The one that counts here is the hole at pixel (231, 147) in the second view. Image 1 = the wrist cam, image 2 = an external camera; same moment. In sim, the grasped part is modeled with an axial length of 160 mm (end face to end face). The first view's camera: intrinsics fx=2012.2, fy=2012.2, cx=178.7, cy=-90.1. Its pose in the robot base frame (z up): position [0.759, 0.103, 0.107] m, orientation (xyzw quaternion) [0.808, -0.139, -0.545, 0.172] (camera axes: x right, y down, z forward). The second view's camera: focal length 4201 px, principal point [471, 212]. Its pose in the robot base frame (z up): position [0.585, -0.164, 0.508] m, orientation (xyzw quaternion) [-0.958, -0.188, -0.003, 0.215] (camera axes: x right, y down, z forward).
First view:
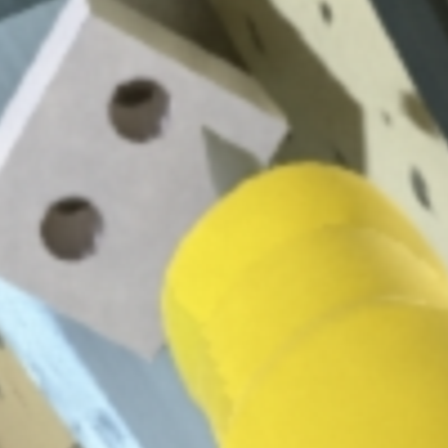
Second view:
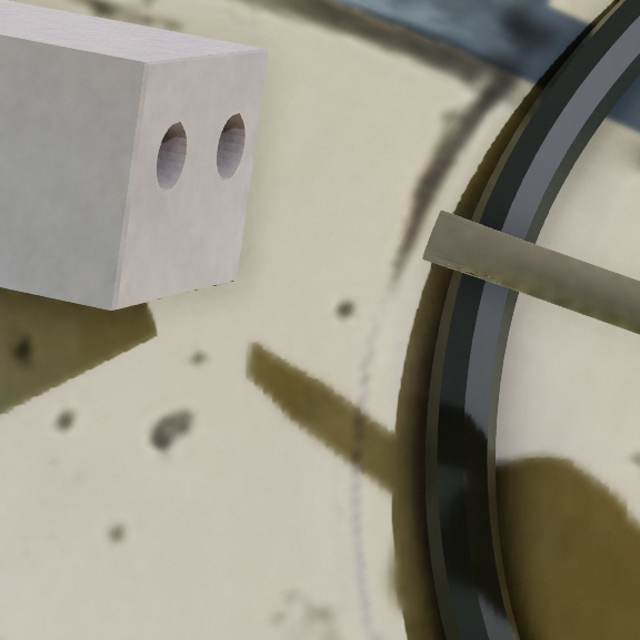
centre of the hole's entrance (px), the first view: [140, 110]
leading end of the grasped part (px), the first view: [220, 143]
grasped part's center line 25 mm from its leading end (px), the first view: [258, 215]
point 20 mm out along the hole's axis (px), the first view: [150, 137]
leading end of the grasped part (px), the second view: [431, 234]
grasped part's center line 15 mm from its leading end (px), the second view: [538, 271]
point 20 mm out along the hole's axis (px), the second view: [378, 176]
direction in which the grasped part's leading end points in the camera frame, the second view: [-0.87, -0.30, 0.39]
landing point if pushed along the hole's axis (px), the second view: [237, 195]
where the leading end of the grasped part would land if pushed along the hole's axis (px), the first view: [200, 107]
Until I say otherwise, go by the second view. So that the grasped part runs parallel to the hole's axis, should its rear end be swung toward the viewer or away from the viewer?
away
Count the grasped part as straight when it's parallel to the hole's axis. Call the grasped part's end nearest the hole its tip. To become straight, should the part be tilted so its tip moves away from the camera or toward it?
It should be tilted so its tip moves toward the camera.
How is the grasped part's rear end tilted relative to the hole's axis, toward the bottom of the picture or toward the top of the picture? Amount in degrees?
7.4 degrees down
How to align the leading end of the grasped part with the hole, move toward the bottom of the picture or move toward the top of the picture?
up
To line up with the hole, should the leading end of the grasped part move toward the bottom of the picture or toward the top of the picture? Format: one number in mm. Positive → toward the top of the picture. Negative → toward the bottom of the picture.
5.8
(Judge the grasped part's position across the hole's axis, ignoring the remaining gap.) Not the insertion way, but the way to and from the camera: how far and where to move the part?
5.0 mm closer to the camera
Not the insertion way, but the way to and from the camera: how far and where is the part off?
5.0 mm too far from the camera
